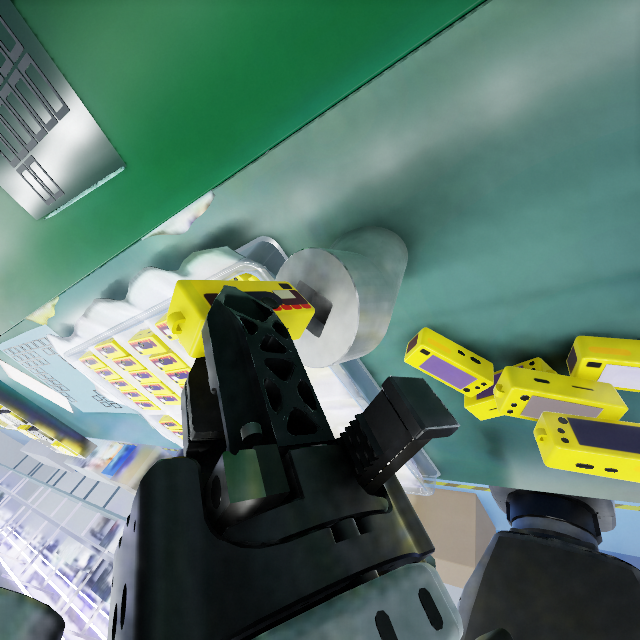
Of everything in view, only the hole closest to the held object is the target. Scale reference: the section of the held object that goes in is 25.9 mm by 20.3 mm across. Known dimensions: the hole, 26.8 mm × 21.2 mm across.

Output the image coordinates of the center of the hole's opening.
[309, 308]
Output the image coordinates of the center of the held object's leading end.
[294, 309]
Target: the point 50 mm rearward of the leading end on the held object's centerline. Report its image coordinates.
[207, 316]
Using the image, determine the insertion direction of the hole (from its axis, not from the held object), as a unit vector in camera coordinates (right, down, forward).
[0.67, -0.08, 0.74]
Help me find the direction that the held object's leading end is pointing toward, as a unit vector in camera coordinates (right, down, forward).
[0.65, -0.08, 0.76]
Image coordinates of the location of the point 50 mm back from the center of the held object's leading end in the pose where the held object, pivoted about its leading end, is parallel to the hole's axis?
[206, 317]
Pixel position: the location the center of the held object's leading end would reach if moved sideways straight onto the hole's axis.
[303, 309]
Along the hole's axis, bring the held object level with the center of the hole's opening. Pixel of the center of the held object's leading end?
[300, 309]
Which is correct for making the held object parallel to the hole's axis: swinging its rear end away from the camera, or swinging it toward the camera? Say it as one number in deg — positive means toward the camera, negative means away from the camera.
-1
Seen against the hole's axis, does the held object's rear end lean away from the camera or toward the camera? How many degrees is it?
toward, 1°
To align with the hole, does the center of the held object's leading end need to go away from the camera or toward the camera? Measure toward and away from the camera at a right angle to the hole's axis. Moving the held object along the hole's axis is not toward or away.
toward
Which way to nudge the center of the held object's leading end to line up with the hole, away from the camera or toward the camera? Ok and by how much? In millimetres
toward, 6.5 mm
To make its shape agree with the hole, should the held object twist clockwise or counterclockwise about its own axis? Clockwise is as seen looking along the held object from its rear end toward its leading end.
counterclockwise
